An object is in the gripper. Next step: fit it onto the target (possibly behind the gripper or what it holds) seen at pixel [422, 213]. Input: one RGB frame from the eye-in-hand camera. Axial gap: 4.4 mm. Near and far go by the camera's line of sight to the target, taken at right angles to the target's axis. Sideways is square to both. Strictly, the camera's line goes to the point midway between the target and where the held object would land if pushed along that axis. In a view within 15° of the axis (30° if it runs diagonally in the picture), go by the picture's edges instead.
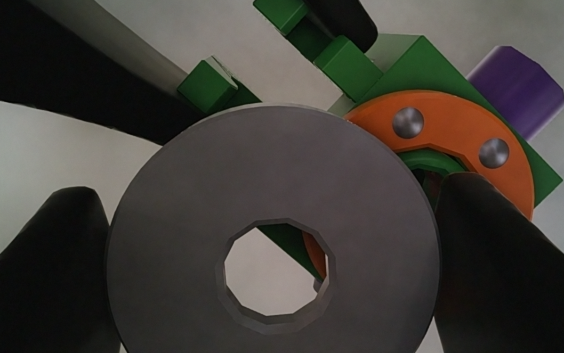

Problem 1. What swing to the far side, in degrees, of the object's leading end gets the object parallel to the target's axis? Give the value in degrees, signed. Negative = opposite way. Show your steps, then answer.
Leading end at [274, 252]
10 mm back along its center line: [276, 276]
If it were straight, that would be at [276, 280]
The difference has a component of 4.5 px to the near side
At about 6.7 px/mm, that's 4.5 / 6.7 = 0.7 mm
Its back end leans asin(0.7 / 10) = 4° that way, so its leading end points to the far side
=> -4

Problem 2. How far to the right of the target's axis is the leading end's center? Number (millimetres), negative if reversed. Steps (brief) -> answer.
Leading end at [274, 252], target at [422, 213]
Gap along the axis ≈ 4.4 mm
Pushed straight on, it lands at [274, 242]
Its miss has a component of 146.5 px left
Scale that way ≈ 6.06 px/mm
Offset = 146.5 / 6.06 = 24.2 mm
=> -24.2
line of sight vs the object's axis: 19 degrees
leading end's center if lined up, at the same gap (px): [430, 222]
